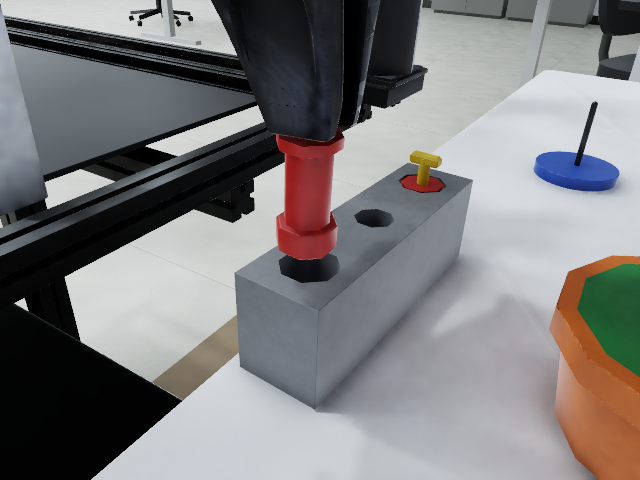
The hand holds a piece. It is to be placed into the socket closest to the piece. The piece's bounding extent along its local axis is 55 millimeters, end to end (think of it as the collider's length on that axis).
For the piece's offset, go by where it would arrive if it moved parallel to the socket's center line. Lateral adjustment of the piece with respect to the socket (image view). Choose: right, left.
Right
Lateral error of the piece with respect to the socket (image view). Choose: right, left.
Left
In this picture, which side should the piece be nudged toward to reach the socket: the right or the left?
It should be nudged toward the right.
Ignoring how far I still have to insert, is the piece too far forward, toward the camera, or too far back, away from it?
It's too far forward.
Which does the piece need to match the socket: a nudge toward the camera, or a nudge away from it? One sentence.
It needs a nudge away from the camera.
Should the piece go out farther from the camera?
Yes
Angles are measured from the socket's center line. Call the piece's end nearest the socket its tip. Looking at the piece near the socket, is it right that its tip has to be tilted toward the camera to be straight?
Yes
